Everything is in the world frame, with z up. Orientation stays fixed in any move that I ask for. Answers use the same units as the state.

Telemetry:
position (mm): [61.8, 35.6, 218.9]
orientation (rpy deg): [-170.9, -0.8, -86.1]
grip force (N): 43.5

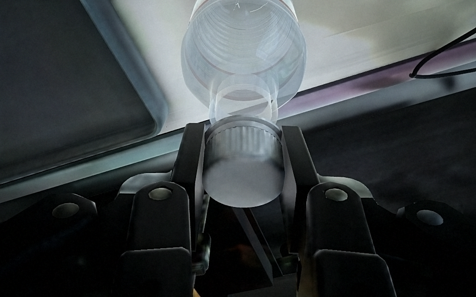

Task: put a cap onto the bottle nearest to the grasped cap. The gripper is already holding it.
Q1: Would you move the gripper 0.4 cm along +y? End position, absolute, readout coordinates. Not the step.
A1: [61.8, 39.6, 218.9]

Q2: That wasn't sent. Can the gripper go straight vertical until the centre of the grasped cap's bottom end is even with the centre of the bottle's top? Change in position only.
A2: [0.0, 0.0, -25.9]
